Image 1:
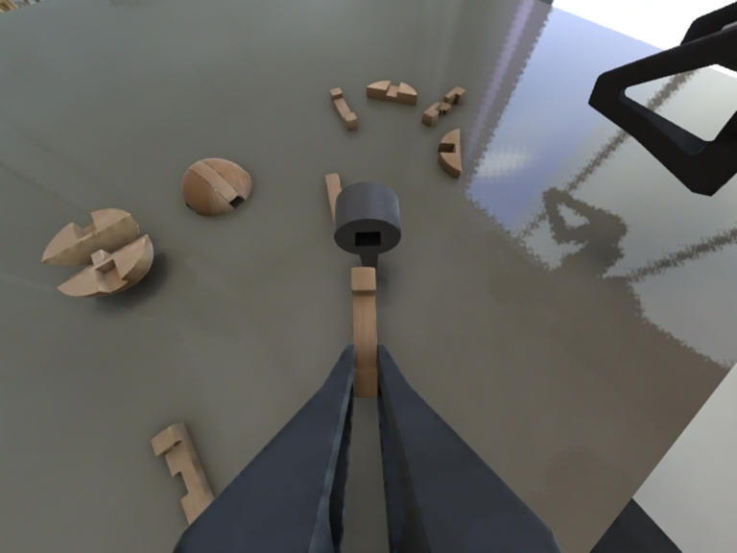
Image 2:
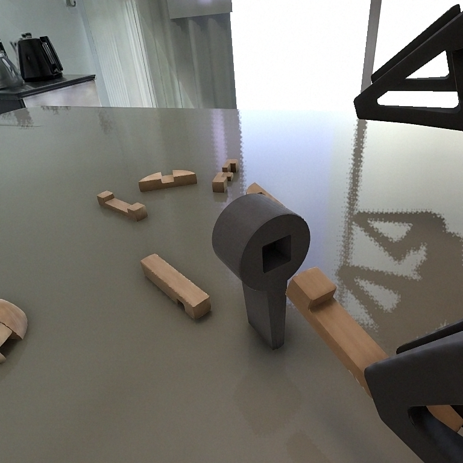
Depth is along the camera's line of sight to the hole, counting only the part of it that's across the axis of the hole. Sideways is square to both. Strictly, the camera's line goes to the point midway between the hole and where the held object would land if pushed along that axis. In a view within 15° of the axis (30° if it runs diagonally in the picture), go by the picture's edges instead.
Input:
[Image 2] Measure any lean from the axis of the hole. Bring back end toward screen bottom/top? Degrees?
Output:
Toward screen top, 9°
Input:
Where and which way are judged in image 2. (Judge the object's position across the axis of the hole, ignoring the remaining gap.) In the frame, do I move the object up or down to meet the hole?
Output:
up
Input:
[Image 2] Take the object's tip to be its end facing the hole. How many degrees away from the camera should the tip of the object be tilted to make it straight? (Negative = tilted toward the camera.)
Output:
11°
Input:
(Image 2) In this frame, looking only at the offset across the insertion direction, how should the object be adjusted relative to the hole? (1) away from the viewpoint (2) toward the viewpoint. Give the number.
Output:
1
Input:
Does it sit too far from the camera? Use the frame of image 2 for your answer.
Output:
No.
